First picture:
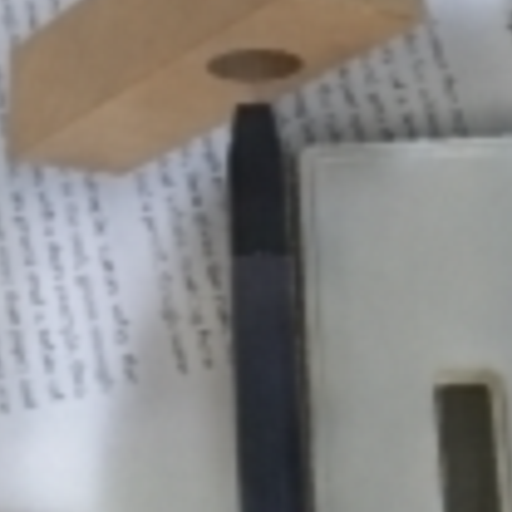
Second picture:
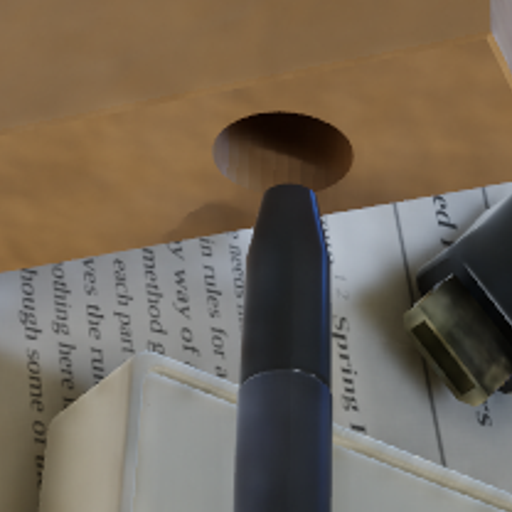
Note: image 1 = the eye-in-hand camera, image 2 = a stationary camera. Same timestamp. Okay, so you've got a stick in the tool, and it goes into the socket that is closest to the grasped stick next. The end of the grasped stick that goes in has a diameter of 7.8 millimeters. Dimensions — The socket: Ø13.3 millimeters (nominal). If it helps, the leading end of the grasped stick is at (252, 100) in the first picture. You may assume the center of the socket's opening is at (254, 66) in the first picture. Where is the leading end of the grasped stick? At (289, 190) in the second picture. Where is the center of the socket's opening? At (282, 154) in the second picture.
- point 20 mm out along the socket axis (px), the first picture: (260, 210)
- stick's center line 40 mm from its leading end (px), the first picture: (267, 410)
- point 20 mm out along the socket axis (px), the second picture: (275, 334)
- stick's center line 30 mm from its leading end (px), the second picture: (282, 479)
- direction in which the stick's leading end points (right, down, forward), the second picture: [0.08, -0.77, 0.63]
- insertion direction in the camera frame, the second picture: [0.09, -0.77, 0.64]
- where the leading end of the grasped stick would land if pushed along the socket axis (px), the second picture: (291, 142)
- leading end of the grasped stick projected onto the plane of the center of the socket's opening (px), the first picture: (251, 61)
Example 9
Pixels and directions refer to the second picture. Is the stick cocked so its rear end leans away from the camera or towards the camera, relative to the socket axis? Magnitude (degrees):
away, 0.2°
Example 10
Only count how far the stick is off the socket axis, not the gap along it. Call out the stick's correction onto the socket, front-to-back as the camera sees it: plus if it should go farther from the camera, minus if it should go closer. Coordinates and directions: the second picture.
+1.9 mm
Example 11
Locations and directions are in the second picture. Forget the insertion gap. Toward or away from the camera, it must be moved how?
Away from the camera
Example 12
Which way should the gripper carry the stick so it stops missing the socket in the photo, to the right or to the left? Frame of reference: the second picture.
It should carry it to the left.
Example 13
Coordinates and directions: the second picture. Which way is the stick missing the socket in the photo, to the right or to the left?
It's missing it to the right.
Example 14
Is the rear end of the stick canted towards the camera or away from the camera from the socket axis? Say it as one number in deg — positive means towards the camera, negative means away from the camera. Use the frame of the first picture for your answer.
0.2
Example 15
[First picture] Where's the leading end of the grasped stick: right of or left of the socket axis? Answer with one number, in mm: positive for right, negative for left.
-0.4
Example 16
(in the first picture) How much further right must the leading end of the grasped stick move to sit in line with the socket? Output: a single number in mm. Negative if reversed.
0.4
